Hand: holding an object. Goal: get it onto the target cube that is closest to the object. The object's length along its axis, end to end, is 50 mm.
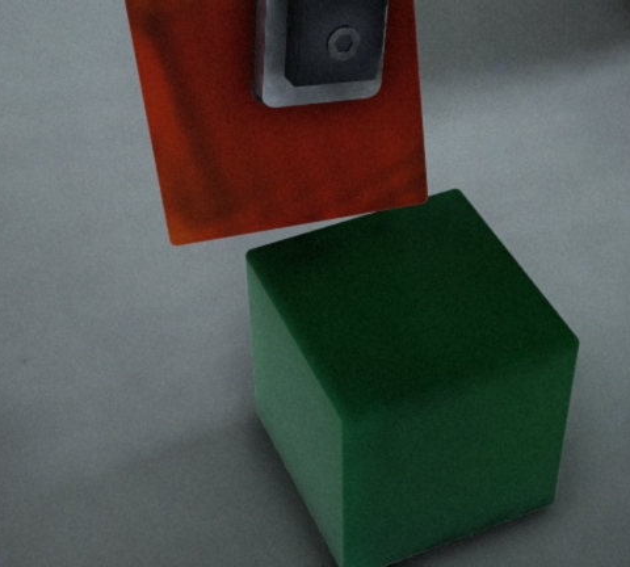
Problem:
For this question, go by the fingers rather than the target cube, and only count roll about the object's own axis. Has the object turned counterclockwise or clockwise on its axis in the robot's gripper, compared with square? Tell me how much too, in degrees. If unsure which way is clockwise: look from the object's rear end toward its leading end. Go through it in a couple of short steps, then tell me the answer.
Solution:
Across its leading end, its midline runs from [162, 188] to [402, 146]
Square in the fingers, that would run from [166, 199] to [394, 136]
So it's rolled about 12° clockwise
Answer: clockwise, 12°
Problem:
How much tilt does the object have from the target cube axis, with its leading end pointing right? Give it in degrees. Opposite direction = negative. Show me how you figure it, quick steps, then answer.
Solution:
Leading end at [282, 167]
10 mm back along its center line: [277, 122]
If it were straight, that would be at [281, 127]
The difference has a component of 4.4 px left
At about 5.08 px/mm, that's 4.4 / 5.08 = 0.9 mm
Its rear end leans asin(0.9 / 10) = 5° that way, so its leading end points right
Answer: 5
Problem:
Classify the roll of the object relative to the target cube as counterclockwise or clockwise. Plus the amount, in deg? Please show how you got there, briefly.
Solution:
Across its leading end, its midline runs from [162, 188] to [402, 146]
Matched to the target cube, that would run from [167, 200] to [393, 135]
So it's rolled about 13° clockwise
Answer: clockwise, 13°
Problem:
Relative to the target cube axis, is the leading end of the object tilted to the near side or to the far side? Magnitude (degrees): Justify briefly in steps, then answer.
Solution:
If it were straight, the object would be seen about 51° from end-on
It's seen about 62° from end-on
Its rear end leans 62 - 51 = 11° to the far side, so its leading end points to the near side
Answer: near side, 11°
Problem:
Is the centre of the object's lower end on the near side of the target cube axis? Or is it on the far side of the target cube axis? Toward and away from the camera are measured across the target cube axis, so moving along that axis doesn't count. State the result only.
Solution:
far side
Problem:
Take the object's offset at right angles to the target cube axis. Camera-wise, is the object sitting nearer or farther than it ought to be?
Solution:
farther
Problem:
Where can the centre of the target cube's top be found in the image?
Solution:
[406, 292]
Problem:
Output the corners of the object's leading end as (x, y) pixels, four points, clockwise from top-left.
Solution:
[154, 134], [378, 96], [430, 205], [171, 249]
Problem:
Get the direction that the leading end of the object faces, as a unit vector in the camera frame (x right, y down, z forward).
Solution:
[0.12, 0.84, 0.54]
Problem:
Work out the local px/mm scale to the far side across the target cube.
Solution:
3.6
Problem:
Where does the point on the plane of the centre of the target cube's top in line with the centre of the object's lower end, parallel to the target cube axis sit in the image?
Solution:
[285, 215]
